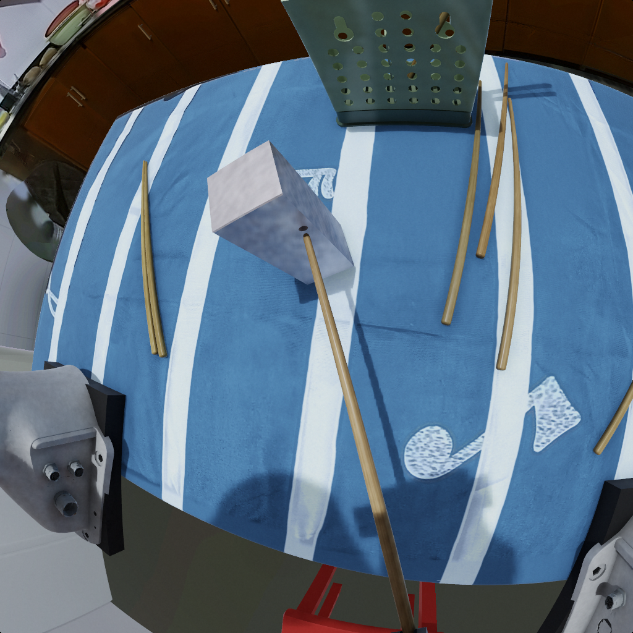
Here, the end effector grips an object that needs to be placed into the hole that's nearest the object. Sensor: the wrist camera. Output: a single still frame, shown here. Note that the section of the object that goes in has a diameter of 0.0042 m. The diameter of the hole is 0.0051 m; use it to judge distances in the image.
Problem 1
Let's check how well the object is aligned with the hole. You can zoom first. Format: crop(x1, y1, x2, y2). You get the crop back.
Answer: crop(250, 190, 350, 290)
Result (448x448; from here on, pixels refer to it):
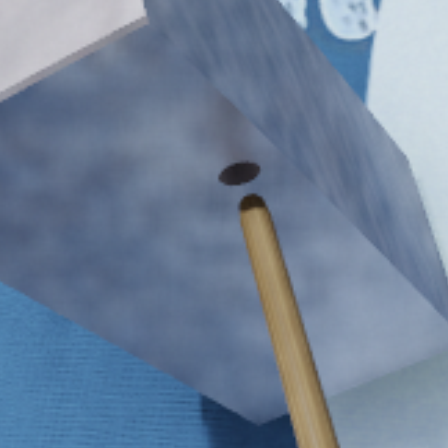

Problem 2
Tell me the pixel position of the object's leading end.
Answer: (250, 198)

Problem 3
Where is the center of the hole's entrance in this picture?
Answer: (239, 173)

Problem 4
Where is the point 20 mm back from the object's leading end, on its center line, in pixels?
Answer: (290, 342)

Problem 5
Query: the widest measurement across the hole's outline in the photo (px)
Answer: 43 px

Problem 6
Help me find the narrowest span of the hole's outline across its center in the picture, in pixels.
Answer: 22 px

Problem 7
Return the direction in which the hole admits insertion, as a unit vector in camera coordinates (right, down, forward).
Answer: [-0.24, -0.94, 0.25]

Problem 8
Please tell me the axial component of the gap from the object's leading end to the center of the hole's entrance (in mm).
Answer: 1.8 mm

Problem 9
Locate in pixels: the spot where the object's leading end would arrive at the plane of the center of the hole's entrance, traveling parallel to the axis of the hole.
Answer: (246, 186)

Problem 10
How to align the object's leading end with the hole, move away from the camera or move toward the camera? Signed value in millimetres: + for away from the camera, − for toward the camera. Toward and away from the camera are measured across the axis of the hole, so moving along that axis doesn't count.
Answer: -3.3

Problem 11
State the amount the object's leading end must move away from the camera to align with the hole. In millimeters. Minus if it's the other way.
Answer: -3.3

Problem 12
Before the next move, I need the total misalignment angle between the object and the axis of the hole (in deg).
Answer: 1°

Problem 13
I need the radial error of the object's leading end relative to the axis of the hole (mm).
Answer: 3.3 mm
